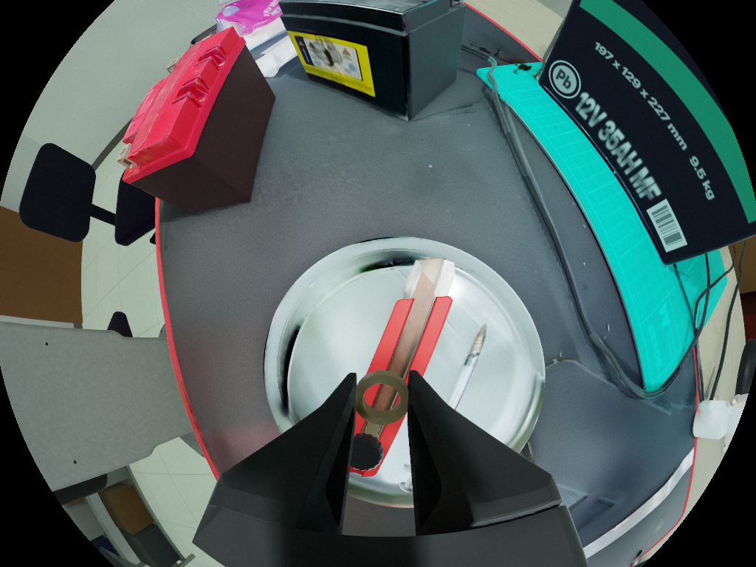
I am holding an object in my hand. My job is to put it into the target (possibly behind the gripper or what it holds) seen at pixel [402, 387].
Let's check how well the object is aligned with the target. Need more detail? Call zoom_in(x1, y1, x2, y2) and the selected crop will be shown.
zoom_in(230, 100, 690, 560)
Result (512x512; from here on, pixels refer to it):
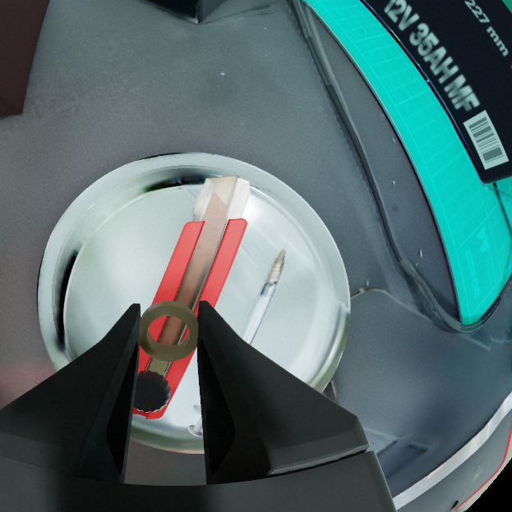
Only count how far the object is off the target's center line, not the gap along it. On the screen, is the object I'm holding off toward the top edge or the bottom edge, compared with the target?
top
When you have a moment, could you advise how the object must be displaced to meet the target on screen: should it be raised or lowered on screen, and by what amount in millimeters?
Lowered, 1 mm
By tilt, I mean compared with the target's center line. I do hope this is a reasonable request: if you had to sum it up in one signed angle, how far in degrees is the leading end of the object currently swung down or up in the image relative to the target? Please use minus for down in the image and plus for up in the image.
+8°
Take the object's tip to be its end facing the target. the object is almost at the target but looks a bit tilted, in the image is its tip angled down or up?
its tip is angled up.
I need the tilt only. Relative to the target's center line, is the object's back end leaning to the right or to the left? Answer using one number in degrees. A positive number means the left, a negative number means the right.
-4
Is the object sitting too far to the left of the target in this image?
Yes
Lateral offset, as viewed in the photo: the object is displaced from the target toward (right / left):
Left
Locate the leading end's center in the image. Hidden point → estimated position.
(168, 327)
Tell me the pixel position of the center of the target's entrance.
(191, 320)
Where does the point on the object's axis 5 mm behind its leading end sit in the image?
(168, 332)
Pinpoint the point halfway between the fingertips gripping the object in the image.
(169, 314)
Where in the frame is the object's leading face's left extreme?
(139, 327)
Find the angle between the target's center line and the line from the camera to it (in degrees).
14
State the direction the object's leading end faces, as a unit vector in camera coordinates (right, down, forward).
[0.05, 0.01, 1.00]
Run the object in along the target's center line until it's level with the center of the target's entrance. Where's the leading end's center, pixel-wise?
(172, 318)
